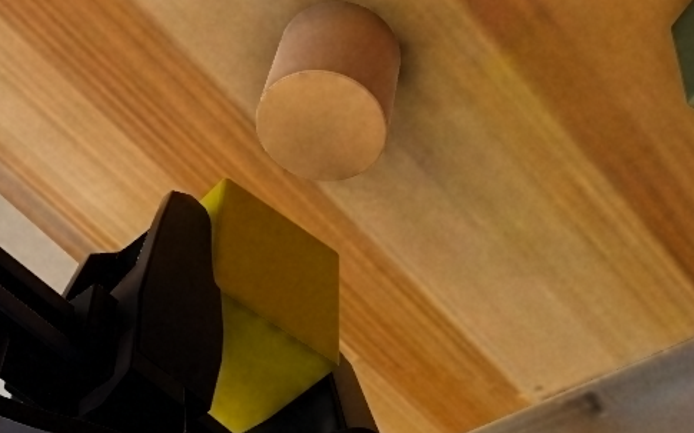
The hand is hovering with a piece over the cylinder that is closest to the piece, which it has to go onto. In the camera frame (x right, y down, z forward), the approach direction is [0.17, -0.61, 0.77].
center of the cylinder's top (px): (320, 129)
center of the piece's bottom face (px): (235, 258)
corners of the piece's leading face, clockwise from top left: (130, 264), (226, 172), (342, 252), (243, 333)
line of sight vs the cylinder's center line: 35°
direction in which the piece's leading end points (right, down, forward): [0.04, -0.62, 0.78]
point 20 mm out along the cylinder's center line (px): (305, 187)
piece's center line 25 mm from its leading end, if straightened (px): (204, 354)
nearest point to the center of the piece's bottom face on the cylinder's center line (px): (292, 237)
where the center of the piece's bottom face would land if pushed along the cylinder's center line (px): (269, 150)

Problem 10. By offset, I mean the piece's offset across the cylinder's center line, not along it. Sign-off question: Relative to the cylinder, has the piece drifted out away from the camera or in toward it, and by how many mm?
Out away from the camera, 9.0 mm

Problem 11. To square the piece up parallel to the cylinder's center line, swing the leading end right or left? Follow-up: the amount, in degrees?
right, 7°

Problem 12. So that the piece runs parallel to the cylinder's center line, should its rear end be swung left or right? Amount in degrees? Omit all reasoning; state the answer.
left, 7°

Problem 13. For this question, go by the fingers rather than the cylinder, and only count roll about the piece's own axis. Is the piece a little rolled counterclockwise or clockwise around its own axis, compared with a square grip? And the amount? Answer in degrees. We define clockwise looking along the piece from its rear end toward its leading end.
counterclockwise, 10°
